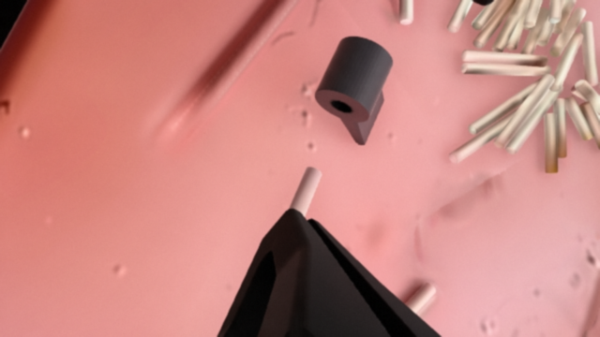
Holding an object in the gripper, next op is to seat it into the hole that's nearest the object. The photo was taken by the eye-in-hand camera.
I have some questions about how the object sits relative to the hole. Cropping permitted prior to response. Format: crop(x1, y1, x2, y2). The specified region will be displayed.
crop(190, 0, 450, 260)
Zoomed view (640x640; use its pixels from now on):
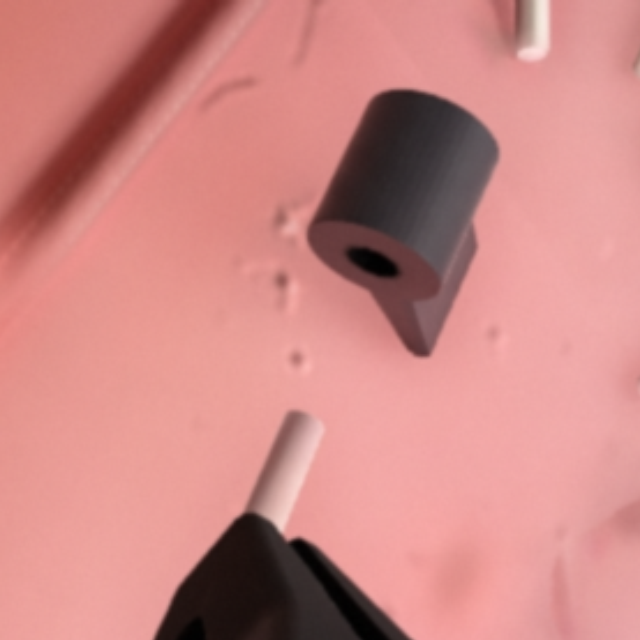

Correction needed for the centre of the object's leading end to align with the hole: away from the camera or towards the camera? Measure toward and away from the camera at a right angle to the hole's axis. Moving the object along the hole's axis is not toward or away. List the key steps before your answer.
Leading end at (305, 418), hole at (372, 262)
Gap along the axis ≈ 28.2 mm
Pushed straight in, it lands at (397, 219)
Its miss has a component of 49.9 px towards the camera
Scale that way ≈ 3.21 px/mm
Offset = 49.9 / 3.21 = 15.5 mm
=> away

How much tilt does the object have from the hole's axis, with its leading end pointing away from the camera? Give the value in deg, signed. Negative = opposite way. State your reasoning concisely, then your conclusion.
Leading end at (305, 418)
10 mm back along its center line: (273, 494)
If it were straight, that would be at (270, 493)
The difference has a component of 0.6 px towards the camera
At about 1.59 px/mm, that's 0.6 / 1.59 = 0.4 mm
Its tail end leans asin(0.4 / 10) = 2° that way, so its leading end points away from the camera
=> +2

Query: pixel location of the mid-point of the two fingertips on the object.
(247, 566)

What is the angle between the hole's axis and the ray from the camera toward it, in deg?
67

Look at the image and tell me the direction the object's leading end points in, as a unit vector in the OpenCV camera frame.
[0.38, -0.88, 0.28]

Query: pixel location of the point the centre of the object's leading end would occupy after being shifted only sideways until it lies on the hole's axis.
(288, 443)
